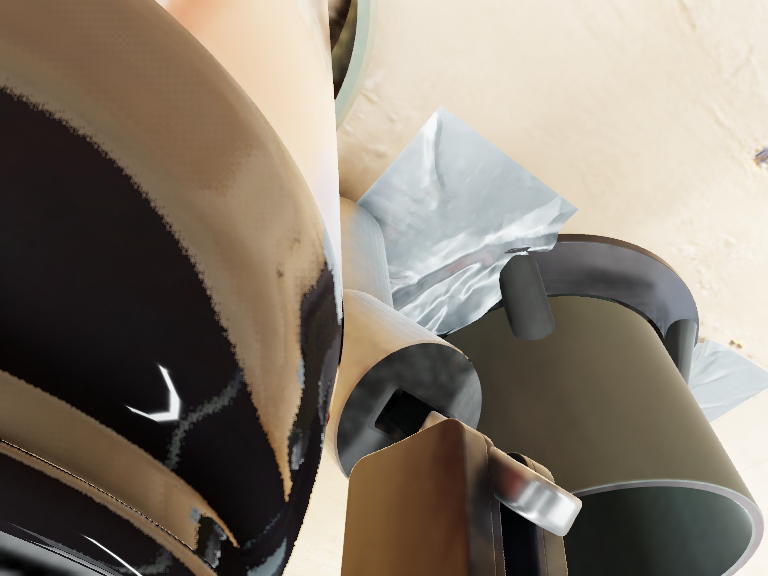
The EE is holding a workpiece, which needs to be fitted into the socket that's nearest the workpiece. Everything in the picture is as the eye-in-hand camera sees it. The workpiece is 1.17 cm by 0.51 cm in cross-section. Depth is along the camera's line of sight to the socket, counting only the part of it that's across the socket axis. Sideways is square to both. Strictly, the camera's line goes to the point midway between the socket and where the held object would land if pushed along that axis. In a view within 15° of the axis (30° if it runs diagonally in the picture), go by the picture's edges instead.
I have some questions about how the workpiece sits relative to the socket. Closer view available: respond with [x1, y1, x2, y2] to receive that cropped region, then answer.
[300, 210, 660, 570]
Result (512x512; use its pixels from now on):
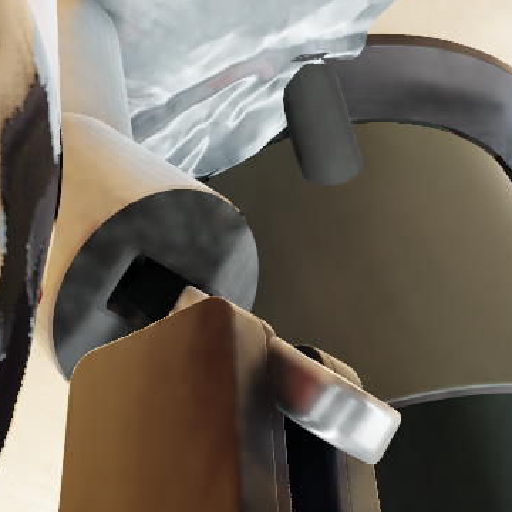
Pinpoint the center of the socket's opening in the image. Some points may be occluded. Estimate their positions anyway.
(161, 301)
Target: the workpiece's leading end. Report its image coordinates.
(198, 317)
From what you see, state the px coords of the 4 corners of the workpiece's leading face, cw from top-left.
(179, 278), (238, 313), (216, 354), (154, 320)
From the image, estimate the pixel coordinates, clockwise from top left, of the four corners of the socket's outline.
(138, 251), (216, 295), (182, 347), (102, 306)
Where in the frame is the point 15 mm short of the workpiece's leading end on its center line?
(288, 377)
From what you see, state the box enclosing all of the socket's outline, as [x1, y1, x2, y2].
[102, 251, 216, 347]
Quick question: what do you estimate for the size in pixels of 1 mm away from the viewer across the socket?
6.3
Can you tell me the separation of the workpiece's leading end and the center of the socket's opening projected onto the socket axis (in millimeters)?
10.5
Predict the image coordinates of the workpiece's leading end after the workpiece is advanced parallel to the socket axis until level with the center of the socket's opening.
(149, 275)
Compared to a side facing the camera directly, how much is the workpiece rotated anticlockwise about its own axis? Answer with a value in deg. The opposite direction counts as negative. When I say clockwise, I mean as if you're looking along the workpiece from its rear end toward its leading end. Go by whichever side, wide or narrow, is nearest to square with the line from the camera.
3
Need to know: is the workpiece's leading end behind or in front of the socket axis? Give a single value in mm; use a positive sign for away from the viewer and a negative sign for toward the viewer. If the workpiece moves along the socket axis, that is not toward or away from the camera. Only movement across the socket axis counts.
-4.0
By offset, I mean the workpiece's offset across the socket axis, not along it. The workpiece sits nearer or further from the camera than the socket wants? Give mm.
Nearer, 4.0 mm.
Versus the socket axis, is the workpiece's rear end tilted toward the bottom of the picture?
no
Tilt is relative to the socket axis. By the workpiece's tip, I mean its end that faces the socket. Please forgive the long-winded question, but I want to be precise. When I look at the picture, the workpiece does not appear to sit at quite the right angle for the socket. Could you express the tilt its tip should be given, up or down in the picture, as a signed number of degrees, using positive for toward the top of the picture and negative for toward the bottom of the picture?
+5°
